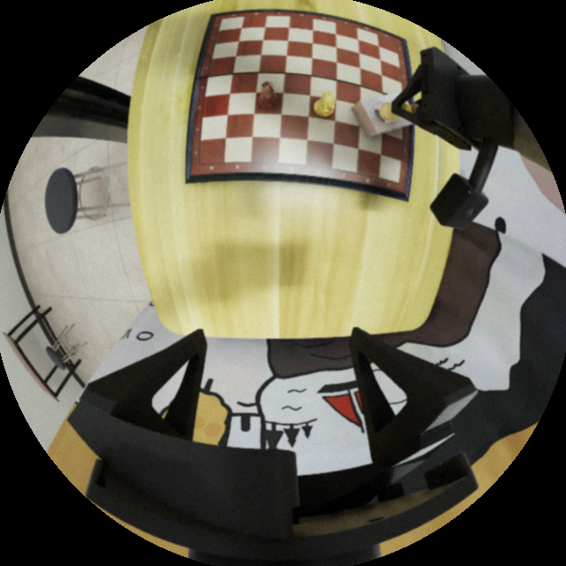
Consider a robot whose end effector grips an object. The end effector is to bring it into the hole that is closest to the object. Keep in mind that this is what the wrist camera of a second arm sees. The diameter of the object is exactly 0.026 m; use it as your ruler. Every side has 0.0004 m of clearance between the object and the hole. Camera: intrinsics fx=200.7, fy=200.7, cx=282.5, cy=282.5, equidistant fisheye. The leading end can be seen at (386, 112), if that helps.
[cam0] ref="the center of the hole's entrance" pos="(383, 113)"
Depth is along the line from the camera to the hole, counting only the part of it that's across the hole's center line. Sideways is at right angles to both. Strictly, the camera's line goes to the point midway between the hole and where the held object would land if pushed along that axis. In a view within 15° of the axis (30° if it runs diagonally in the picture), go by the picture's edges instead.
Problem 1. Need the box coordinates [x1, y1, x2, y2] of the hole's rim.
[374, 104, 392, 122]
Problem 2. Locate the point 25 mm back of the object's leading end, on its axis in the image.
(400, 110)
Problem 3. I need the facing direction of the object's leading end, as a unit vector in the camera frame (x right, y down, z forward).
[-0.20, -0.59, 0.78]
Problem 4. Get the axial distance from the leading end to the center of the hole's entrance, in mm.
7.6 mm
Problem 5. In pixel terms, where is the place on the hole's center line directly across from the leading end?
(386, 111)
